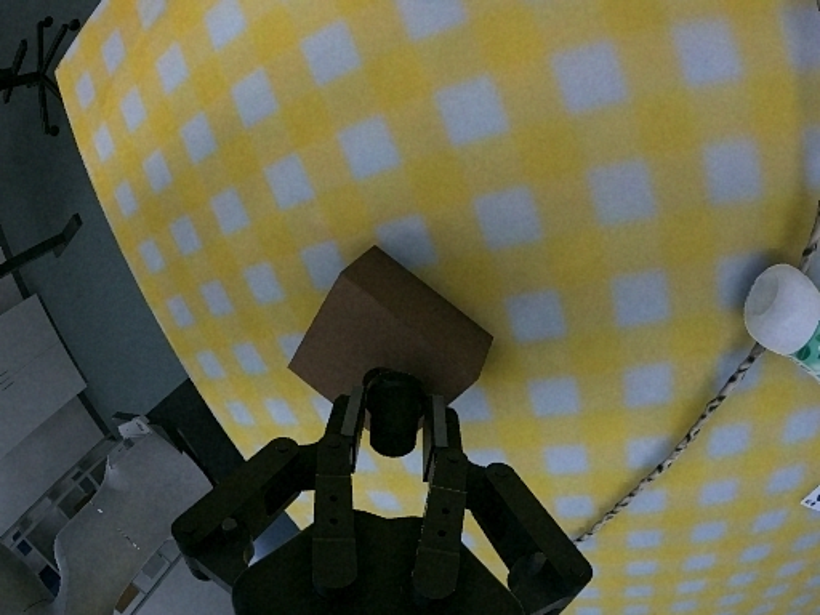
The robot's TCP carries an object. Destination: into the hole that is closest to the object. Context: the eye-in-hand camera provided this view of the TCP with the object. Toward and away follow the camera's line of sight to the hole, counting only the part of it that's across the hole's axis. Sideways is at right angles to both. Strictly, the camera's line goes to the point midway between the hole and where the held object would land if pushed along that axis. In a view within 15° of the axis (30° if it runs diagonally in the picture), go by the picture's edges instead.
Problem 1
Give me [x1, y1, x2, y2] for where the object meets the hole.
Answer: [330, 310, 500, 480]
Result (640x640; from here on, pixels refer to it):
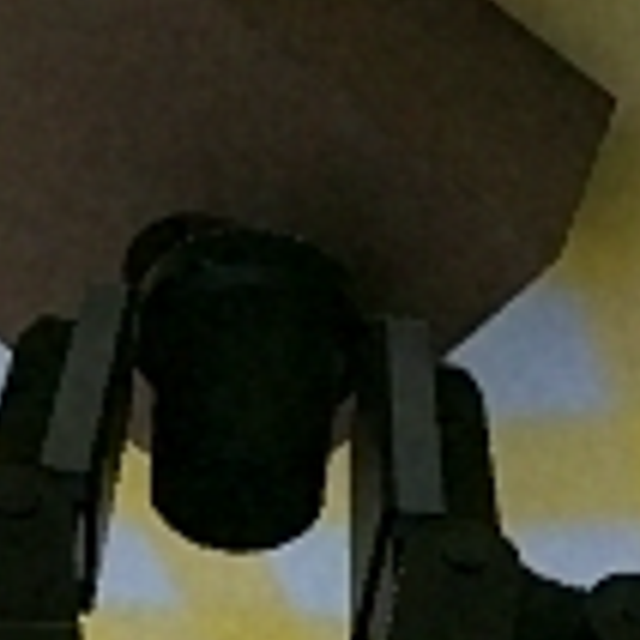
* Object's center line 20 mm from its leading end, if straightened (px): (190, 416)
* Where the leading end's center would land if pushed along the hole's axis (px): (279, 272)
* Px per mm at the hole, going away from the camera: 4.8
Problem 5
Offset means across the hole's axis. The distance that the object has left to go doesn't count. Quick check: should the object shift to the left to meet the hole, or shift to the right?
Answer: It should shift to the left.
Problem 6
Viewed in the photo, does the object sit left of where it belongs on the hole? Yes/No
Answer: No
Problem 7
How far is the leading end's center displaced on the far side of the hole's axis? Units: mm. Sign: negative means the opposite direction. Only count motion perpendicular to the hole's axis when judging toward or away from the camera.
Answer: -11.3
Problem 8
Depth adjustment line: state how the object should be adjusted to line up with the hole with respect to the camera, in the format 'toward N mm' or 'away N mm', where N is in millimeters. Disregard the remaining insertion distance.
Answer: away 11.3 mm
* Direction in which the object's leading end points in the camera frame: [0.04, -0.51, 0.86]
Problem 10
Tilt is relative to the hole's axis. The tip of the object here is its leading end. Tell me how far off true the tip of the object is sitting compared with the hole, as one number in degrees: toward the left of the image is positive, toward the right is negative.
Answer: 17°
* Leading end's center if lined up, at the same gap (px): (198, 348)
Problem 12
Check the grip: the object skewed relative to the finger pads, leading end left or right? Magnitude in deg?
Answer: 0°
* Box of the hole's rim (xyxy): [122, 213, 332, 390]
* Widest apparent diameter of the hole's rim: 227 px
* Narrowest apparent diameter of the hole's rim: 153 px
